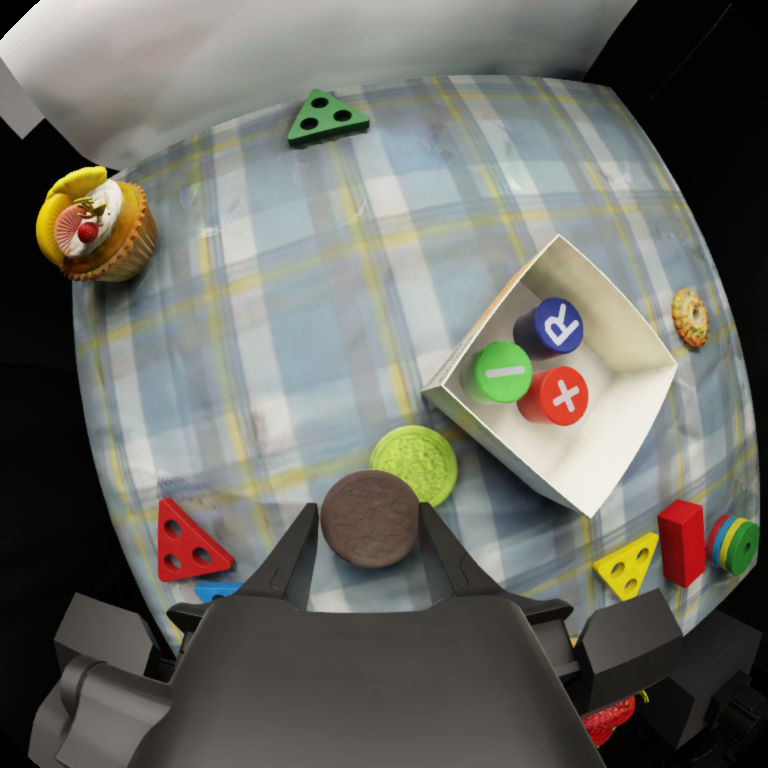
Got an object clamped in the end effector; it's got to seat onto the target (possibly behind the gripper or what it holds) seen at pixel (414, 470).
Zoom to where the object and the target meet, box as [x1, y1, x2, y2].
[190, 400, 480, 690]
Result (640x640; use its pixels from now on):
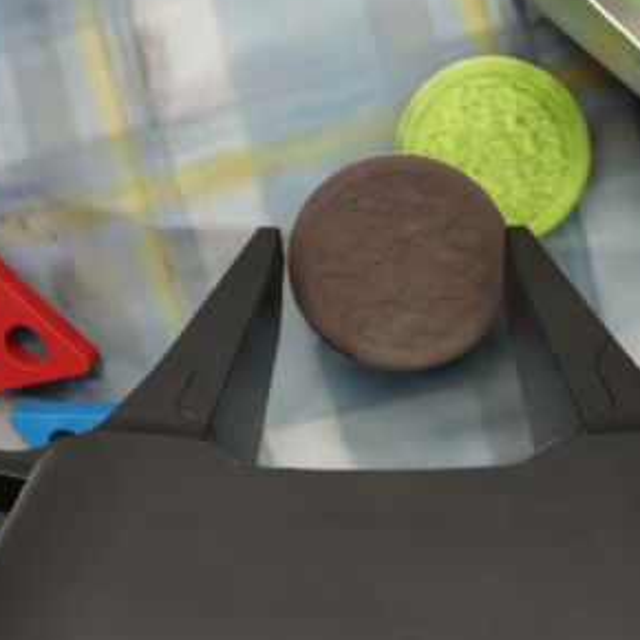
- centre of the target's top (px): (495, 156)
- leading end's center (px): (400, 259)
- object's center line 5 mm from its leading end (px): (400, 264)
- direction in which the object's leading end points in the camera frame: [-0.04, 0.20, 0.98]
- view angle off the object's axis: 10°

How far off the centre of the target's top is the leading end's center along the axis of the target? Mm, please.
Can't tell exactly from nearly end-on: roughly 12 to 30 mm. A side view would help.
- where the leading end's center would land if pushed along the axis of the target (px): (400, 236)
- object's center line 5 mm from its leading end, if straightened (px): (400, 267)

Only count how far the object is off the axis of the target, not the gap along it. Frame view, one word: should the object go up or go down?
up

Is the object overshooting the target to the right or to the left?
left

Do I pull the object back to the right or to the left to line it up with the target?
right
